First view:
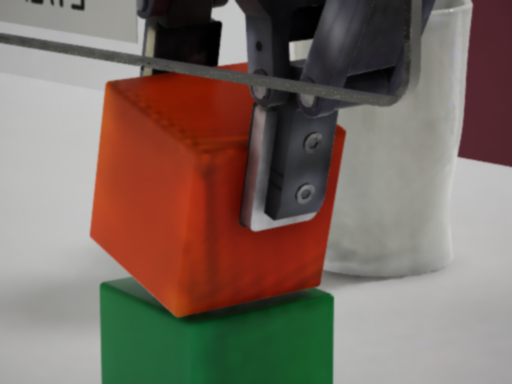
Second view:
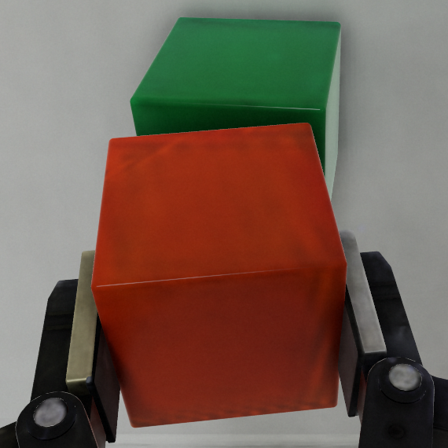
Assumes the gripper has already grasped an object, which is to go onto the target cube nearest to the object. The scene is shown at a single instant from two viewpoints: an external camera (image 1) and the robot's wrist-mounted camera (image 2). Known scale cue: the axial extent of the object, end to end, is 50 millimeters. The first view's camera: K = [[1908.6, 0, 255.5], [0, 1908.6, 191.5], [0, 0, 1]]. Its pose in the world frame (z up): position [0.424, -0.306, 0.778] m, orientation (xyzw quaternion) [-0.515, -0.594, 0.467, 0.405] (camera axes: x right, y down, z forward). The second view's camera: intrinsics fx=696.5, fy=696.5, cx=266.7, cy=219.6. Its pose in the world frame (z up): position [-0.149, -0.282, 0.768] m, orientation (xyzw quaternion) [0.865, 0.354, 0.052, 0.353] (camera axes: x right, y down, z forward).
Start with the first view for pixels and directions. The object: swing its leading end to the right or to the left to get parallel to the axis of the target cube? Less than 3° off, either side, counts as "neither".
right
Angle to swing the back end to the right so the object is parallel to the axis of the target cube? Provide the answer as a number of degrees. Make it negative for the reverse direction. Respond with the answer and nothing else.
-7
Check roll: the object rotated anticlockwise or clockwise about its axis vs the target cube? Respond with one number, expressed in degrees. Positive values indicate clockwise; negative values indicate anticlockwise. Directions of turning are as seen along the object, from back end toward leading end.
1
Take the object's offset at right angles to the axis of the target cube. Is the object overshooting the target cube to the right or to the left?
left
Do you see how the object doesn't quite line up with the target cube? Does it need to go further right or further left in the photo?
It needs to go further right.
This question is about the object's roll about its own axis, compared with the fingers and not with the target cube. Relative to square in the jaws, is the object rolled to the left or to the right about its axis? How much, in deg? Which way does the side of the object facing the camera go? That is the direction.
0°
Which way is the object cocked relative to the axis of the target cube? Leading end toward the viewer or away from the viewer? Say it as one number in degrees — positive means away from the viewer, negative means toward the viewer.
13
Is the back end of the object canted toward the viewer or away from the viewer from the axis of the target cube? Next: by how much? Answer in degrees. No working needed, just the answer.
toward, 13°
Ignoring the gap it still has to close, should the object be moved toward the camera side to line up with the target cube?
Yes
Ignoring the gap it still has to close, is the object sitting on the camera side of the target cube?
No
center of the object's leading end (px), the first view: (203, 262)
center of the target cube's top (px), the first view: (215, 287)
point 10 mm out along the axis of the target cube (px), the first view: (215, 254)
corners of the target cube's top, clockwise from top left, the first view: (96, 281), (235, 255), (337, 293), (193, 324)
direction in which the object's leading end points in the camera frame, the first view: [-0.13, 0.89, 0.44]
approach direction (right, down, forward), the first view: [0.00, 0.97, 0.24]
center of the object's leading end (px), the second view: (217, 205)
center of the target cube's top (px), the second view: (231, 182)
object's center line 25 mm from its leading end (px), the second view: (222, 272)
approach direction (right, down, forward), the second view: [0.16, -0.65, 0.75]
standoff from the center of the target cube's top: 0.0074 m
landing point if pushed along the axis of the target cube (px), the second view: (223, 188)
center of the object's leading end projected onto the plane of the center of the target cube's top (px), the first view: (204, 286)
